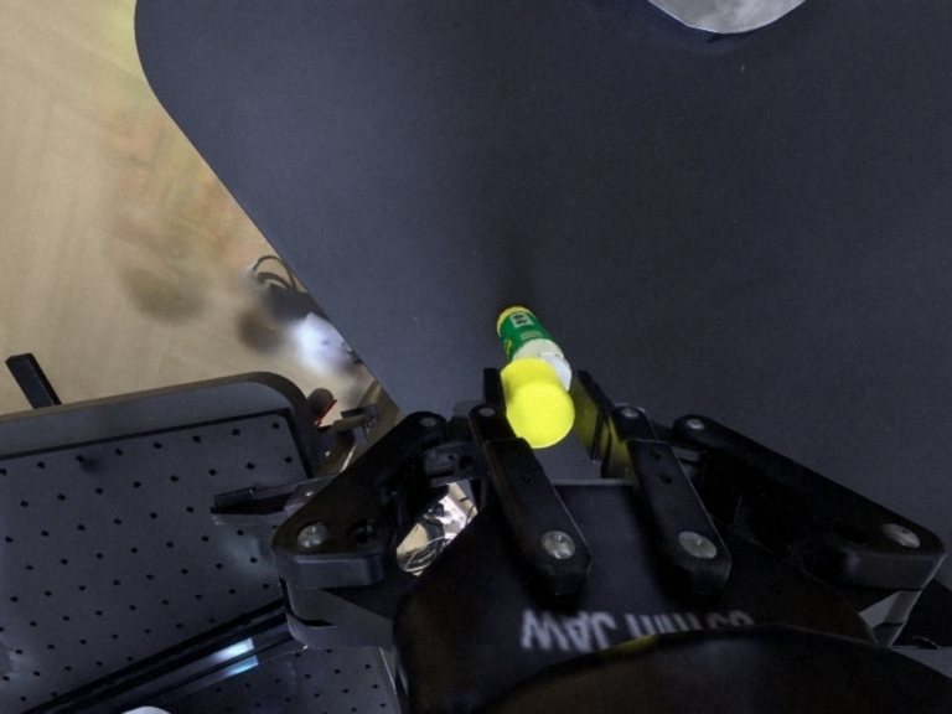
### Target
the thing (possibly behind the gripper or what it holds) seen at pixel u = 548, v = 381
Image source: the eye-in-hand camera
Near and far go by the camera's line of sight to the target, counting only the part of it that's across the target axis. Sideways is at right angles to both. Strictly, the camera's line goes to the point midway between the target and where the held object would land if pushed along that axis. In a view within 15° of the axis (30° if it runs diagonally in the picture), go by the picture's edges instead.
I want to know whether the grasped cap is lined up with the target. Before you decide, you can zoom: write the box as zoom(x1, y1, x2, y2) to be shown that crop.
zoom(440, 300, 600, 460)
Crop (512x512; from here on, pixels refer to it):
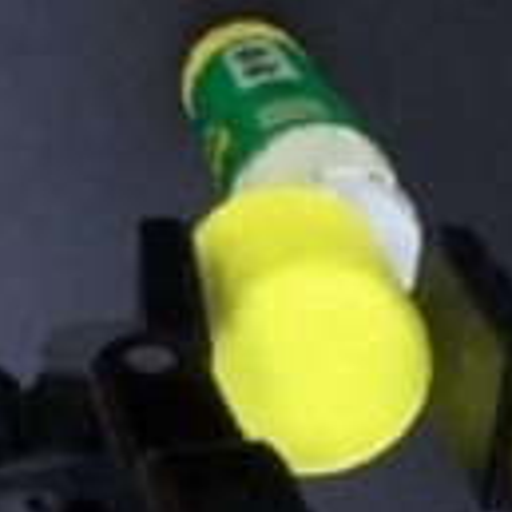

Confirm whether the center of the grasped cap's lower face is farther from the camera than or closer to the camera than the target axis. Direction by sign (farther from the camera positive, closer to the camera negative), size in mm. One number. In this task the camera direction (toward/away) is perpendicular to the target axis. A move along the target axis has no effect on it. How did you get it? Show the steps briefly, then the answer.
Leading end at (280, 281), target at (345, 259)
Gap along the axis ≈ 10.0 mm
Pushed straight on, it lands at (269, 255)
Its miss has a component of 36.6 px closer to the camera
Scale that way ≈ 5.77 px/mm
Offset = 36.6 / 5.77 = 6.3 mm
Answer: -6.3
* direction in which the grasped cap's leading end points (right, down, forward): [-0.03, -0.34, 0.94]
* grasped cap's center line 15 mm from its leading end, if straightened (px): (299, 325)
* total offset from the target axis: 12.1 mm
